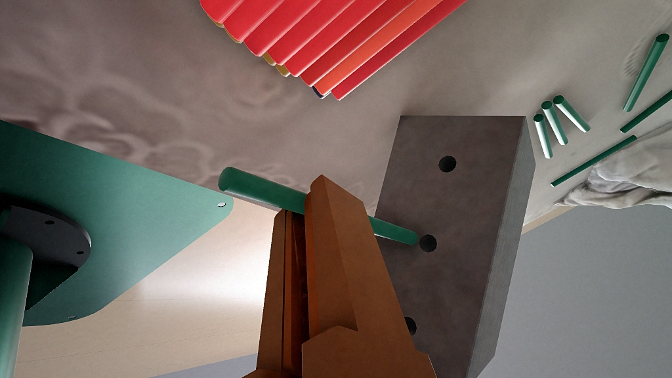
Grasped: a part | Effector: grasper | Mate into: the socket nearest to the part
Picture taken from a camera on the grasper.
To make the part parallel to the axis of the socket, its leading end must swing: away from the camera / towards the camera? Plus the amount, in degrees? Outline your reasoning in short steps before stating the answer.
If it were straight, the part would be seen about 22° from end-on
It's seen about 28° from end-on
Its tail end leans 28 - 22 = 6° away from the camera, so its leading end points towards the camera
So: away, 6°
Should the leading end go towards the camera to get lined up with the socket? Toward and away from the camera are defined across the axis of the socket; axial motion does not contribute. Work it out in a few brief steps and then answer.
Leading end at (412, 238), socket at (428, 243)
Gap along the axis ≈ 0.6 mm
Pushed straight in, it lands at (412, 238)
Its miss has a component of 16.1 px away from the camera
Scale that way ≈ 2.72 px/mm
Offset = 16.1 / 2.72 = 5.9 mm
So: yes
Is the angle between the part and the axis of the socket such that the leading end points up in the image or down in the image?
down
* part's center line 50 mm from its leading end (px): (317, 208)
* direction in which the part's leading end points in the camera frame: [0.65, 0.27, 0.71]
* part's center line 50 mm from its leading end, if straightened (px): (330, 217)
